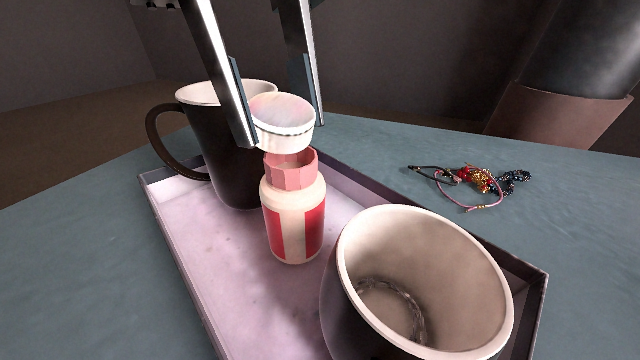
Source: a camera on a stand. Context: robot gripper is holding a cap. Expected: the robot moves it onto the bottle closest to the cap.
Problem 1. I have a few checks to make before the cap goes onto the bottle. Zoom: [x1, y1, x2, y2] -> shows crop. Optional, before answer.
[180, 70, 320, 210]
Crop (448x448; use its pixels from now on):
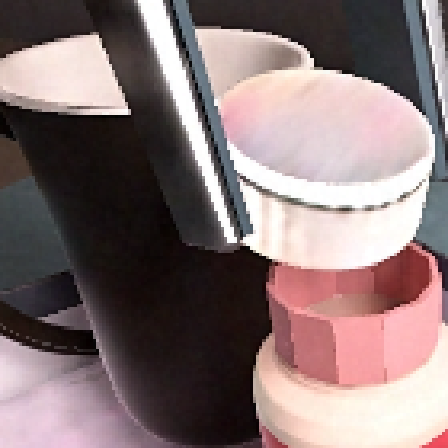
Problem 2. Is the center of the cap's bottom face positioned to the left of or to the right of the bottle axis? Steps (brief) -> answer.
Lower end at (321, 204), bottle at (353, 272)
Gap along the axis ≈ 9.9 mm
Pushed straight on, it lands at (325, 247)
Its miss has a component of 25.8 px to the left
Scale that way ≈ 4.84 px/mm
Offset = 25.8 / 4.84 = 5.3 mm
=> left
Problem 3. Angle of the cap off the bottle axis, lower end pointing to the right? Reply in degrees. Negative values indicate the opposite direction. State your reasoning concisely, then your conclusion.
Lower end at (321, 204)
10 mm back along its center line: (324, 163)
If it were straight, that would be at (316, 157)
The difference has a component of 7.1 px to the right
At about 5.17 px/mm, that's 7.1 / 5.17 = 1.4 mm
Its rear end leans asin(1.4 / 10) = 8° that way, so its lower end points to the left
=> -8
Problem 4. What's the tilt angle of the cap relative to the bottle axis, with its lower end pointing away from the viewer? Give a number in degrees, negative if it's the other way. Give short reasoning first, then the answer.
If it were straight, the cap would be seen about 65° from end-on
It's seen about 52° from end-on
Its rear end leans 65 - 52 = 13° toward the viewer, so its lower end points away from the viewer
=> 13
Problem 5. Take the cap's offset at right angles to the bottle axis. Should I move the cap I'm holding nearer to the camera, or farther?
I should move it nearer.
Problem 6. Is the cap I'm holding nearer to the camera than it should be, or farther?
It's farther than it should be.
